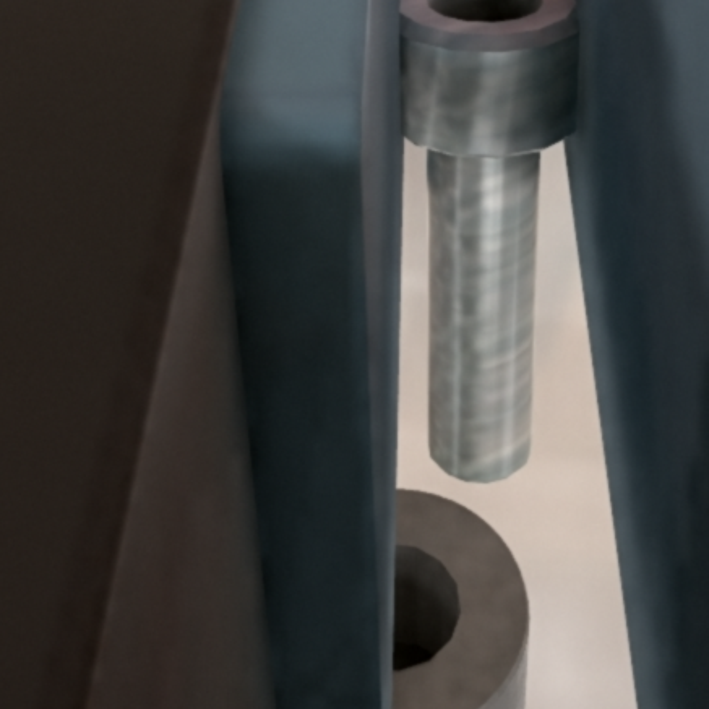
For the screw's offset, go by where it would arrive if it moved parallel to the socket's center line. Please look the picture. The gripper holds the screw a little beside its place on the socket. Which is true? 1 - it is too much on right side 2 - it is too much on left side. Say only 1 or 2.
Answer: 1
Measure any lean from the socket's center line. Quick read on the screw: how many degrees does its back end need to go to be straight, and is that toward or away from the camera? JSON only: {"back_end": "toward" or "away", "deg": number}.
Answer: {"back_end": "toward", "deg": 15}
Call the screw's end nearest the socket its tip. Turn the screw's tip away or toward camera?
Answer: away
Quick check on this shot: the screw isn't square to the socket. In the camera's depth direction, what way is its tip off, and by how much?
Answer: Toward the camera, 15°
